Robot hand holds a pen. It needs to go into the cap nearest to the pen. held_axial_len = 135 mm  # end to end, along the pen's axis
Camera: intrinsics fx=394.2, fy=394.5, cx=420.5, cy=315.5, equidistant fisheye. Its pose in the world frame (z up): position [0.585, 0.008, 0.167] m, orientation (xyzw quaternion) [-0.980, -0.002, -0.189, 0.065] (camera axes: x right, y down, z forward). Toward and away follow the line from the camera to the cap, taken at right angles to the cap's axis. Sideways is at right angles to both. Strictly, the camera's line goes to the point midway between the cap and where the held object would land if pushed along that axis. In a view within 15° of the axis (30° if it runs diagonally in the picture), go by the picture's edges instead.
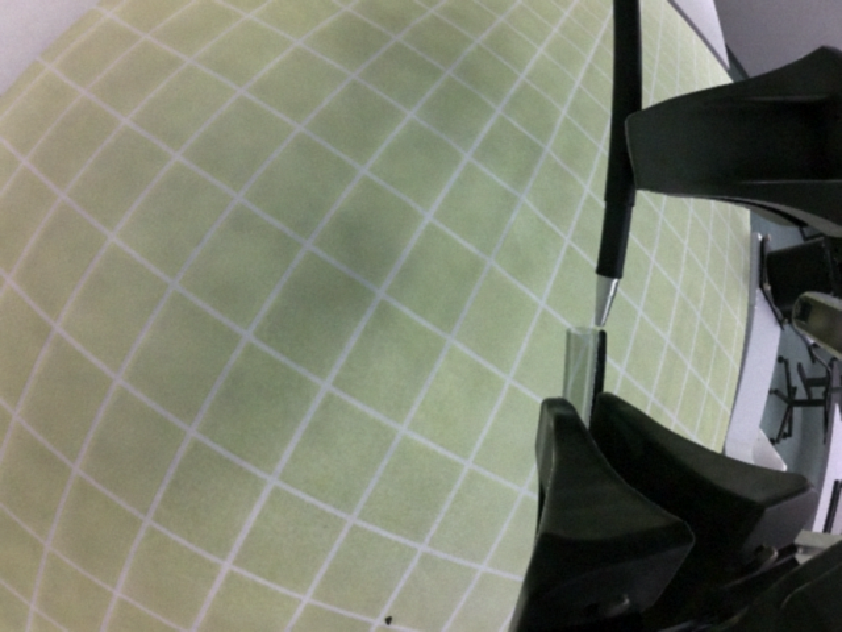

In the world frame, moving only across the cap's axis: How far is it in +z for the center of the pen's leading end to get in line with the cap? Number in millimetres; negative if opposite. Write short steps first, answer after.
Move right ≈ -5.0 mm, along [0.69, -0.13, 0.71]
Move away from the camera ≈ -5.0 mm, along [0.71, 0.30, -0.63]
z: -5.0 × 0.71 + -5.0 × -0.63 = -0.4 mm
=> -0.4
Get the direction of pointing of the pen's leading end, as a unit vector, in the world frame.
[0.07, -0.90, -0.42]
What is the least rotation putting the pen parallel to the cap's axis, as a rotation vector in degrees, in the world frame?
[-8, -2, 3]
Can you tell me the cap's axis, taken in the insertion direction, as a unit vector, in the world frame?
[0.14, -0.94, -0.30]
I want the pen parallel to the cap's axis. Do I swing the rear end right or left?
left
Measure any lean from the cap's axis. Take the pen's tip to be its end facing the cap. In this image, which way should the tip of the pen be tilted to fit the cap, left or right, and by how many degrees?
Right, 8 degrees
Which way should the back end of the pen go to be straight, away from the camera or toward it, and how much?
Away from the camera, 2 degrees.
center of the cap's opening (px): (582, 330)
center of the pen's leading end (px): (599, 325)
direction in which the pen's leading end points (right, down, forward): [-0.08, 0.95, 0.30]
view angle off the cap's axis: 76°
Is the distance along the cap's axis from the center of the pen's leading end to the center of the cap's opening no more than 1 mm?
yes
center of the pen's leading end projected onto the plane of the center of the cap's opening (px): (598, 327)
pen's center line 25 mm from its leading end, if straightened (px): (602, 242)
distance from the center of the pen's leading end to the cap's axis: 7.1 mm
